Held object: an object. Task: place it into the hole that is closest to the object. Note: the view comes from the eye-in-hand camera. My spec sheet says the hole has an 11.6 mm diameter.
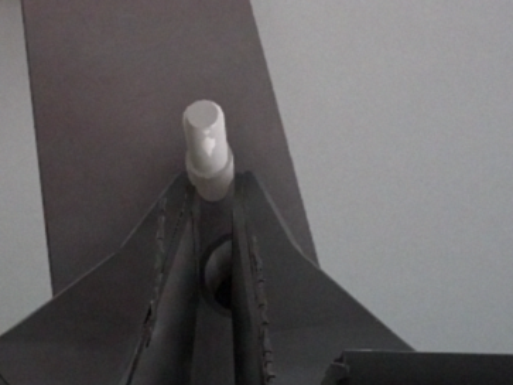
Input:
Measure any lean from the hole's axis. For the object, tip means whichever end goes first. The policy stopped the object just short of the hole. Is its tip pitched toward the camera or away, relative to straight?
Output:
Its tip is pitched away from the camera.
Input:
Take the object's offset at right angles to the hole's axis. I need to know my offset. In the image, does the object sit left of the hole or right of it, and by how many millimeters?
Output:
Left of it, 1.8 mm
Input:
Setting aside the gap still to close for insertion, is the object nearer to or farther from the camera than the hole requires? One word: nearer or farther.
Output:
farther
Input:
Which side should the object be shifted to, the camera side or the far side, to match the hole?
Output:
The camera side, 8.6 mm.
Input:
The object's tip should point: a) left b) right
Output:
b
